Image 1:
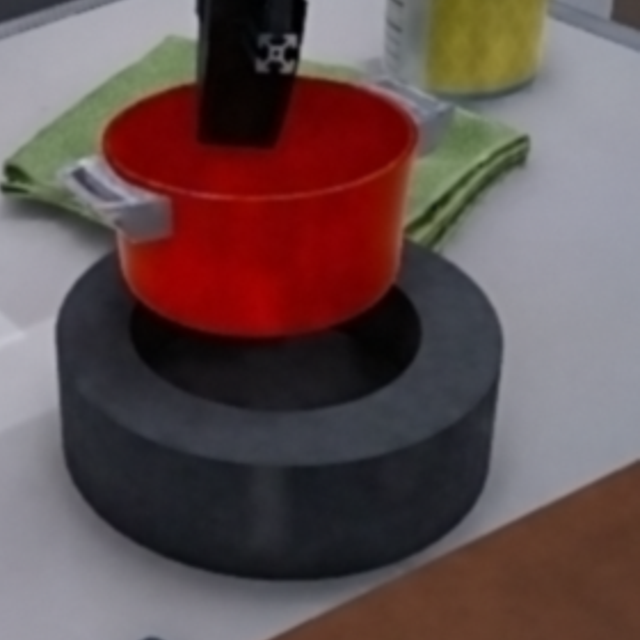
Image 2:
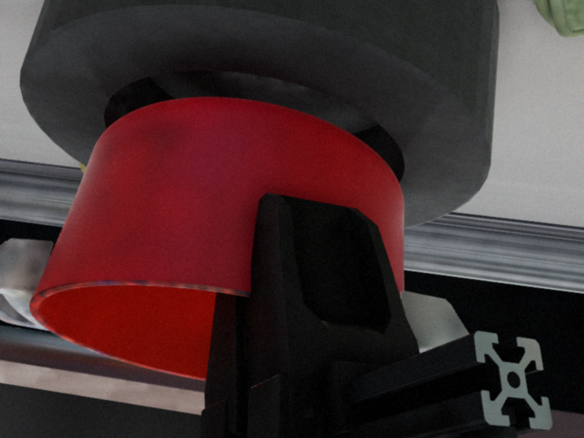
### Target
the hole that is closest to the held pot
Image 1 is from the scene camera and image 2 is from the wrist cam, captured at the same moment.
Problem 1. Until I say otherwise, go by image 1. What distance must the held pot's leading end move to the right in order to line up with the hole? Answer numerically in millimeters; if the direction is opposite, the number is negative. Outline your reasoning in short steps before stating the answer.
Leading end at (258, 275), hole at (272, 323)
Gap along the axis ≈ 10.9 mm
Pushed straight in, it lands at (257, 305)
Its miss has a component of 15.6 px to the left
Scale that way ≈ 3.4 px/mm
Offset = 15.6 / 3.4 = 4.6 mm
=> 4.6

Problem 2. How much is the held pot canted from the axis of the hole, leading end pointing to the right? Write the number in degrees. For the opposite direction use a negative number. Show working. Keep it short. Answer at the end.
Leading end at (258, 275)
30 mm back along its center line: (257, 184)
If it were straight, that would be at (259, 188)
The difference has a component of 2.4 px to the left
At about 3.52 px/mm, that's 2.4 / 3.52 = 0.7 mm
Its rear end leans asin(0.7 / 30) = 1° that way, so its leading end points to the right
=> 1

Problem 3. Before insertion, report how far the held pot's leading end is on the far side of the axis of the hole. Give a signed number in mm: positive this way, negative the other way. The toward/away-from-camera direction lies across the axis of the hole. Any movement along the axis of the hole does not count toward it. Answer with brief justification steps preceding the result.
Image 1: leading end at (258, 275), hole at (272, 323)
Image 2: leading end at (251, 175), hole at (254, 154)
Let g be the gap along the axis, d the offset away from image 1's camera, and s the offset to the right in image 1
s ≈ -4.6 mm
In image 1 it looks 14.3 mm out along the axis: 0.82 g + 0.57 d = 14.3
In image 2 it looks 5.5 mm out along the axis: 0.91 g - 0.37 d + 0.2 s = 5.5
Solving: g = 10.9 mm, d = 9.4 mm
=> 9.4

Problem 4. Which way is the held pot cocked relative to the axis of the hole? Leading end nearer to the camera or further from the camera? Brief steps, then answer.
If it were straight, the held pot would be seen about 57° from end-on
It's seen about 61° from end-on
Its rear end leans 61 - 57 = 4° further from the camera, so its leading end points nearer to the camera
=> Nearer
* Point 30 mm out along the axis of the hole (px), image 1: (274, 237)
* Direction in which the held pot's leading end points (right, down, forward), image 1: [0.11, 0.87, 0.48]
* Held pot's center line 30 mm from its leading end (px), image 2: (232, 281)
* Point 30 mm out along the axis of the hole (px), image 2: (234, 254)
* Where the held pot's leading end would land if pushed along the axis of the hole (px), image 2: (258, 138)
